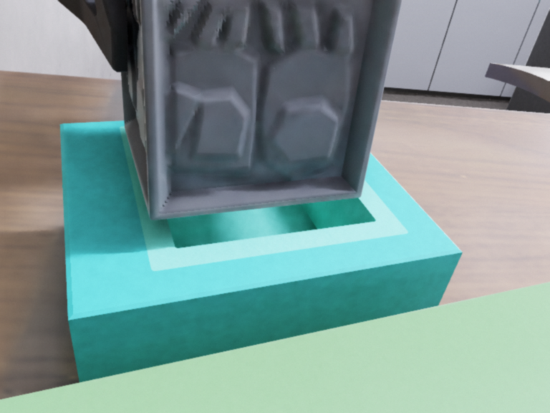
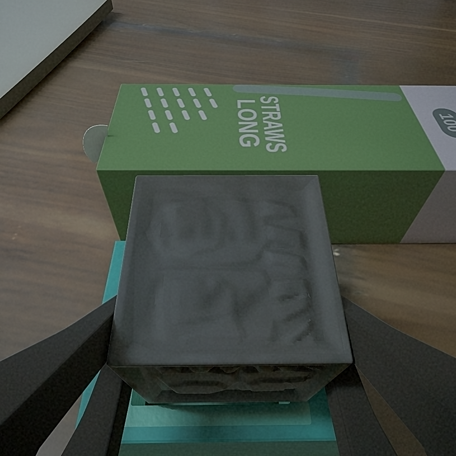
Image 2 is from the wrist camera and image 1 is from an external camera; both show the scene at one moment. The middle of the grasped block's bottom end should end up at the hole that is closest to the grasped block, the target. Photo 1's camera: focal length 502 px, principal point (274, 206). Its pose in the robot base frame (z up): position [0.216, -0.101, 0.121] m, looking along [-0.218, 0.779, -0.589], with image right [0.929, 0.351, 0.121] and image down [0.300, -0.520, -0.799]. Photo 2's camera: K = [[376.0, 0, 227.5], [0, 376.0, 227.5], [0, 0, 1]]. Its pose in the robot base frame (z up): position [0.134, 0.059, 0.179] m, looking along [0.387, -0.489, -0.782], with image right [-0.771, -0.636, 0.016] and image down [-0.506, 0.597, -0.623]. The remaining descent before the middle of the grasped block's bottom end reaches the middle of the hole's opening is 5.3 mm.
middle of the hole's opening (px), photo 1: (251, 175)
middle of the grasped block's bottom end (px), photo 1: (233, 160)
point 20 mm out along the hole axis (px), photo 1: (258, 112)
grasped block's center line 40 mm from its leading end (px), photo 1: (241, 10)
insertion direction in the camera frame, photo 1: [-0.12, 0.80, 0.59]
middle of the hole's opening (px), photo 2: (211, 329)
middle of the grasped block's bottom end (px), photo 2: (226, 324)
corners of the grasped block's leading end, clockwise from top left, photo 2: (161, 260), (291, 260), (307, 401), (147, 403)
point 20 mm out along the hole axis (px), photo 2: (210, 305)
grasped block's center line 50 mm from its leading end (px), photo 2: (228, 261)
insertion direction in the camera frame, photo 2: [-0.02, 0.62, 0.78]
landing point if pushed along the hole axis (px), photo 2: (226, 330)
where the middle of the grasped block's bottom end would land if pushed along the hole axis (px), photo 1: (231, 175)

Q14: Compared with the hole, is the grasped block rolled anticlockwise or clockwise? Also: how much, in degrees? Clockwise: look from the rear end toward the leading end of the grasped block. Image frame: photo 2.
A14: 0°

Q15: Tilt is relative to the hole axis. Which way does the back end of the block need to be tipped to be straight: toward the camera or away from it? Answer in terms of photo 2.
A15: The back end needs to be tipped away from the camera.

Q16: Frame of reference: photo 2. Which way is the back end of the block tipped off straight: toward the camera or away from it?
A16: The back end is tipped toward the camera.

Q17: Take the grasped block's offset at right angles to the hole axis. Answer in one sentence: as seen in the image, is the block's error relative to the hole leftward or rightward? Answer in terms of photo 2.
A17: Its error is rightward.

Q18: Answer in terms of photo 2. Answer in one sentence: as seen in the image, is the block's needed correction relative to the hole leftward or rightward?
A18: Its needed correction is leftward.
